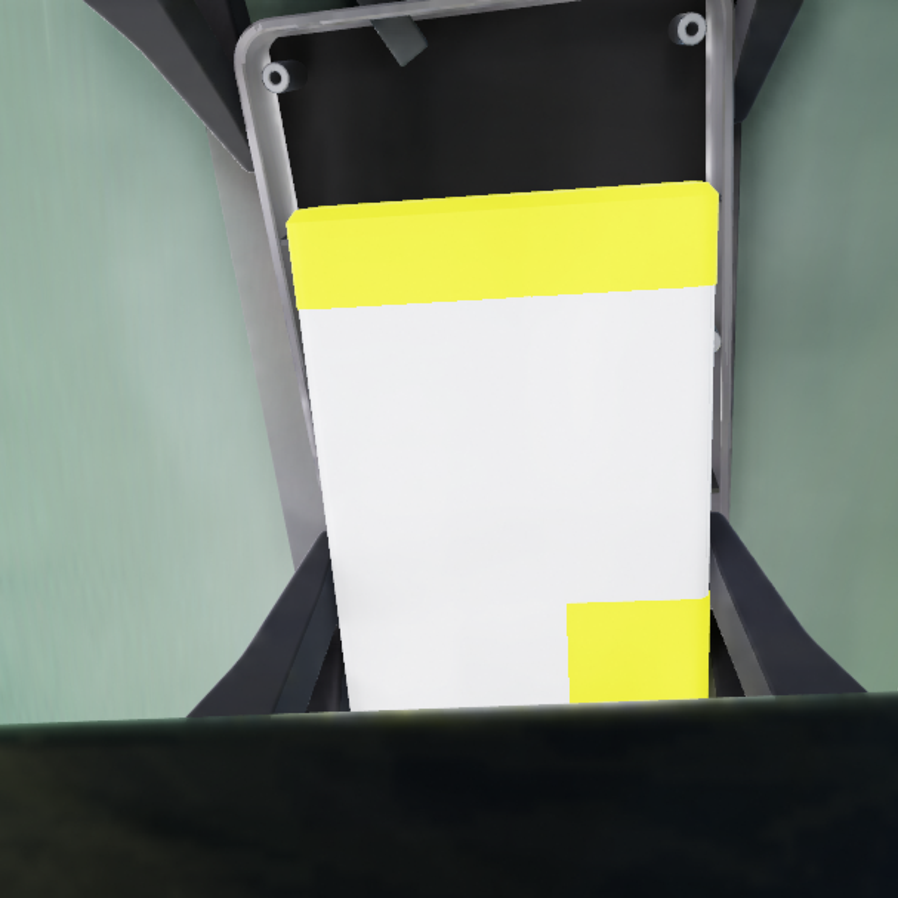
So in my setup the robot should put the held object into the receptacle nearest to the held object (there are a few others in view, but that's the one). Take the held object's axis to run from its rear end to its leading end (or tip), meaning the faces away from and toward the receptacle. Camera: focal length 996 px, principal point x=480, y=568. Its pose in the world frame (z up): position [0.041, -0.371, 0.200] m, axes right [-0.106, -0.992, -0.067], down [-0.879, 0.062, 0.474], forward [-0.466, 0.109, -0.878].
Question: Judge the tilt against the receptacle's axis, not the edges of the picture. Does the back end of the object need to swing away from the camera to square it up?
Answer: Yes

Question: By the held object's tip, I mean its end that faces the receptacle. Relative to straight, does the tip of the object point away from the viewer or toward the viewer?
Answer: away

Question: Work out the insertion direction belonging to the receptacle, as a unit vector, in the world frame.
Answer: [0.00, 0.00, -1.00]

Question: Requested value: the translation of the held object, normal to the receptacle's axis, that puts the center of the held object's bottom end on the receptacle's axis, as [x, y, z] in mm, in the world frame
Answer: [-6.1, 1.5, 0.0]

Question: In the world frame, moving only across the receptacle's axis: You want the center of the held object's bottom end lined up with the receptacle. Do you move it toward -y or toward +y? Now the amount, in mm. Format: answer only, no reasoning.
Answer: +y, 1.5 mm

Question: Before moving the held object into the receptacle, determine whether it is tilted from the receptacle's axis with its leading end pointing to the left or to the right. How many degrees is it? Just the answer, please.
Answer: 0°

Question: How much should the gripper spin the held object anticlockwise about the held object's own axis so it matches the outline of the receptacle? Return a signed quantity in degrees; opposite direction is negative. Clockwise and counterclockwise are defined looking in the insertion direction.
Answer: 2

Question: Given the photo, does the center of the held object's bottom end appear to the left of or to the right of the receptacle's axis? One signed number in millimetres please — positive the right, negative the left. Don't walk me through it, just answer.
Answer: 0.5

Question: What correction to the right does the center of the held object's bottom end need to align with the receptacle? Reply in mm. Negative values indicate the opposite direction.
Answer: -0.5

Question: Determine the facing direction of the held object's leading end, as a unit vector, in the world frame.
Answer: [-0.11, 0.01, -0.99]

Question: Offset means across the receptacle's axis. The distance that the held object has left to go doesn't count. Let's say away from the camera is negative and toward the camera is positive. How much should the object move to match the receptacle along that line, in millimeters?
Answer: -6.3 mm

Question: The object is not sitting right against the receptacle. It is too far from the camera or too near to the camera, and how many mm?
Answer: Too near to the camera, by 6.3 mm.
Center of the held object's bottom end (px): x=522, y=535
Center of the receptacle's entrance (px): x=521, y=498
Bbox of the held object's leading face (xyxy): [315, 180, 699, 807]
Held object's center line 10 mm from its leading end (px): x=520, y=557
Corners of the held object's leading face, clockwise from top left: x=315, y=206, x=699, y=180, x=690, y=803, x=386, y=807
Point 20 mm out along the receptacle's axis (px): x=518, y=544
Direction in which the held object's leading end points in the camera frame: [0.07, -0.37, 0.93]
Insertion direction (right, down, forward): [0.07, -0.47, 0.88]
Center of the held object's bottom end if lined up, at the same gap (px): x=516, y=569
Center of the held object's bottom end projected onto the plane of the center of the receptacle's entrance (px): x=526, y=468
